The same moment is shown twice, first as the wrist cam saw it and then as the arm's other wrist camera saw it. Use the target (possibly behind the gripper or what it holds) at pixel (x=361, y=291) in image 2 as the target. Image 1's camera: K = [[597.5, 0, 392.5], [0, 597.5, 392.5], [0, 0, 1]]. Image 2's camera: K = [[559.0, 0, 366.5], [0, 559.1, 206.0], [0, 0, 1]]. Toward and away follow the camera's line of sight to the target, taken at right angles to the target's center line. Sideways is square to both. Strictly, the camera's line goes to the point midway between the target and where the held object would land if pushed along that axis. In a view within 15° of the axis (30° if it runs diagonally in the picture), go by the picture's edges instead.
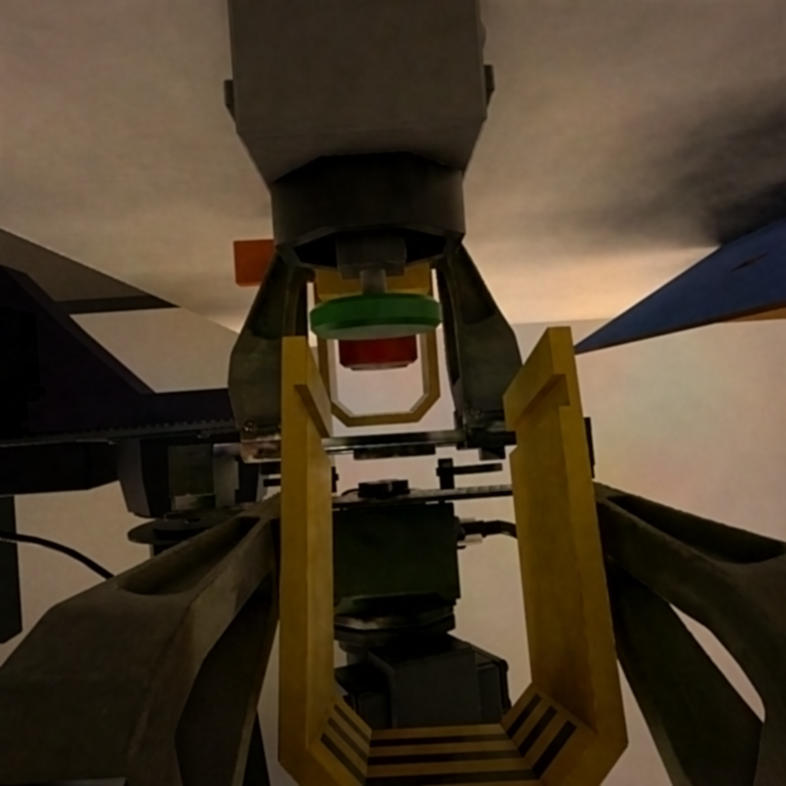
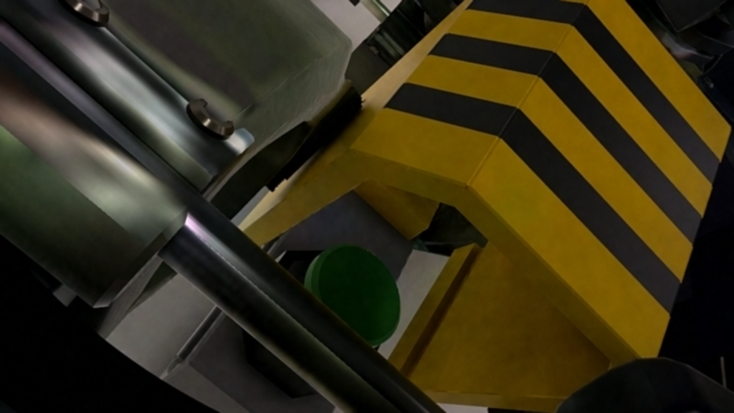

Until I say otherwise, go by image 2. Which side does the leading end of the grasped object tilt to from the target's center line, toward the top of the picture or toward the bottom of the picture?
up

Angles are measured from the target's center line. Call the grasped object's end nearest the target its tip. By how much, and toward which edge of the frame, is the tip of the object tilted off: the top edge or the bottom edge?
7° toward the top edge

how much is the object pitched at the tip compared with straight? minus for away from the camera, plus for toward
-15°

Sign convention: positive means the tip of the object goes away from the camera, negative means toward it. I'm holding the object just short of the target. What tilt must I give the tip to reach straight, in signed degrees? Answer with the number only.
-15

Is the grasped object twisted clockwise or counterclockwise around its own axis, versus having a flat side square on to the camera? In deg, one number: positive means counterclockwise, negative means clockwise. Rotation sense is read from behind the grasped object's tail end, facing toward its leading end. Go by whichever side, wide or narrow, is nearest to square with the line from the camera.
29

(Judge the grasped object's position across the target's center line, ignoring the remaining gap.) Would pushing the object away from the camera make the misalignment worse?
No

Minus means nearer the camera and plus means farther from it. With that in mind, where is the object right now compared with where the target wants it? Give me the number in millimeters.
-4.0 mm
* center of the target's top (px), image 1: (376, 332)
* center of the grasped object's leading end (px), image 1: (421, 370)
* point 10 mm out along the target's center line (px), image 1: (379, 373)
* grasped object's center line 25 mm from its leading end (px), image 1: (427, 473)
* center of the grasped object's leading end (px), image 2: (354, 256)
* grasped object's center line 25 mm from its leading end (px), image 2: (400, 238)
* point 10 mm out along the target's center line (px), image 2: (381, 279)
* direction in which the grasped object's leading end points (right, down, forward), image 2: [-0.46, 0.25, 0.85]
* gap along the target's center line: 10.0 mm
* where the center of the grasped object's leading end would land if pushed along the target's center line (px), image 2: (335, 270)
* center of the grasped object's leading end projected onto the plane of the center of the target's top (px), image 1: (418, 329)

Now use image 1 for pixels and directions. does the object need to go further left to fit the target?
yes
